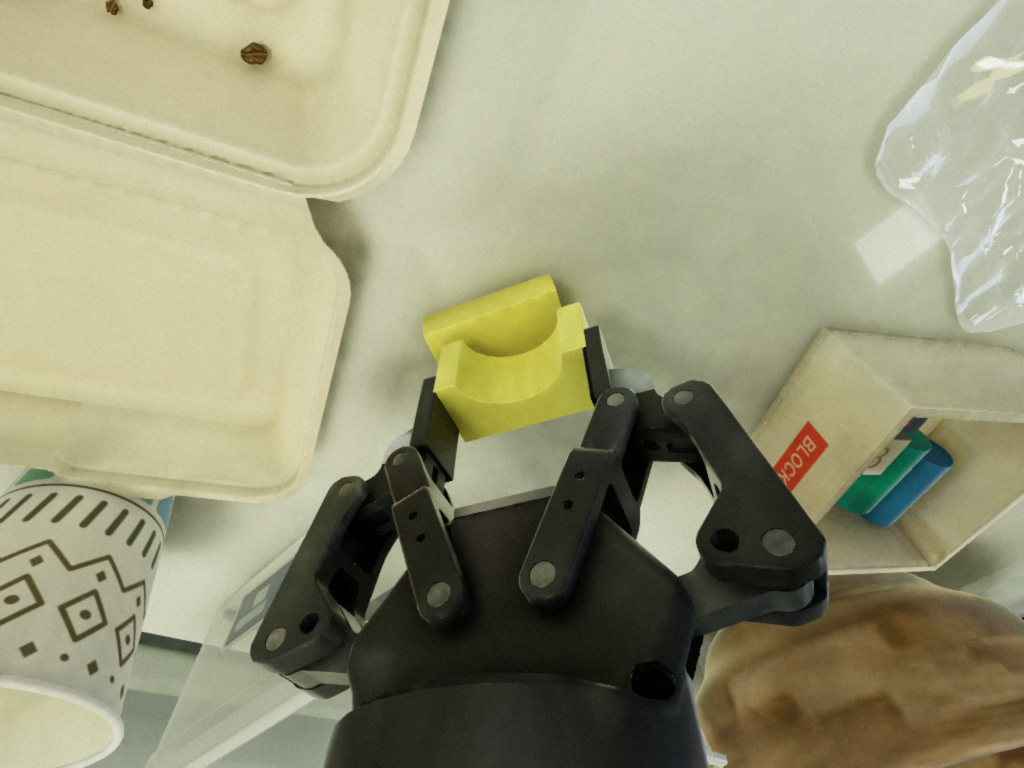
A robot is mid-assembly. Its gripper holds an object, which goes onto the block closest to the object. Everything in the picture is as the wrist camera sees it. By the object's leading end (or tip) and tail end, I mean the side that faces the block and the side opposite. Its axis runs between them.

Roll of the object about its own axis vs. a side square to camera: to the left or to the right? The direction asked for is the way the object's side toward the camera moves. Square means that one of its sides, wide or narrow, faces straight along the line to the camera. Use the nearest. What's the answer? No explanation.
left

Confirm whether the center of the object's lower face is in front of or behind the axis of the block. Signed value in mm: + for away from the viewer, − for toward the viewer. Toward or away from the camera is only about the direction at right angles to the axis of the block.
-0.8

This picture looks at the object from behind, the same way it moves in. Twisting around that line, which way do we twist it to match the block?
Clockwise.
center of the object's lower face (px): (521, 351)
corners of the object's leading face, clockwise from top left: (441, 345), (579, 300), (599, 357), (470, 395)
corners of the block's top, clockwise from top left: (421, 335), (556, 288), (572, 342), (447, 385)
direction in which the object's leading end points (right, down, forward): [0.02, -0.64, 0.77]
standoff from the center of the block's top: 13.4 mm
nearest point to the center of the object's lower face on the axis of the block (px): (503, 357)
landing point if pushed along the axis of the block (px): (515, 333)
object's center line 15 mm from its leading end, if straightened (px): (527, 373)
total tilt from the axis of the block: 9.9 degrees
